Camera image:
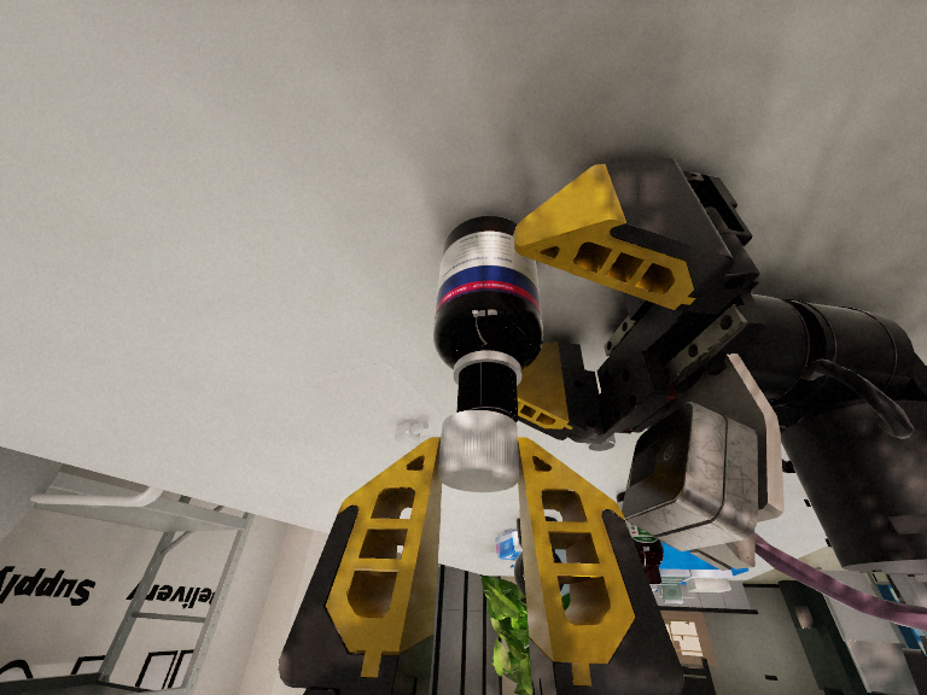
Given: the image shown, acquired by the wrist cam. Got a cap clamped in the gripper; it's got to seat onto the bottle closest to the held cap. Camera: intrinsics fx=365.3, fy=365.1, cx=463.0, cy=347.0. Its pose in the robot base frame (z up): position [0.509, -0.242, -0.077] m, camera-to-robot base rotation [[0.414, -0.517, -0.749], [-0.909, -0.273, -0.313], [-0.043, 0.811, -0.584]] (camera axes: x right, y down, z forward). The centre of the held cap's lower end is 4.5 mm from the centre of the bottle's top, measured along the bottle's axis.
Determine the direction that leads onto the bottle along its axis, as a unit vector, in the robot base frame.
[0.00, 0.00, -1.00]
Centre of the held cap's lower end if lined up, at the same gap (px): (487, 430)

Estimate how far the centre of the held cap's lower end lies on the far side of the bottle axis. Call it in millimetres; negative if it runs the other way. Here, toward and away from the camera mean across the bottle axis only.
-2.4

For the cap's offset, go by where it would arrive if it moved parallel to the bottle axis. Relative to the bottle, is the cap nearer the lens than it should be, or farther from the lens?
Nearer

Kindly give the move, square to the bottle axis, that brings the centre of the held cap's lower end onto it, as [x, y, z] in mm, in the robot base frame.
[-0.9, -3.5, 0.0]
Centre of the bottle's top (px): (487, 418)
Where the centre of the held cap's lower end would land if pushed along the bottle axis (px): (479, 415)

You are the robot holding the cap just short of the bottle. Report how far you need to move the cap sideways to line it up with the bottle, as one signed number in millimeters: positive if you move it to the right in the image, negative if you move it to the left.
+2.8 mm

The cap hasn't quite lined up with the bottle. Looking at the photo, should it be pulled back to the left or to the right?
It should be pulled back to the right.

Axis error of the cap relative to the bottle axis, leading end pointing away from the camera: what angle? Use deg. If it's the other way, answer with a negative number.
+1
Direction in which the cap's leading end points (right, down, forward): [0.04, -0.80, 0.60]
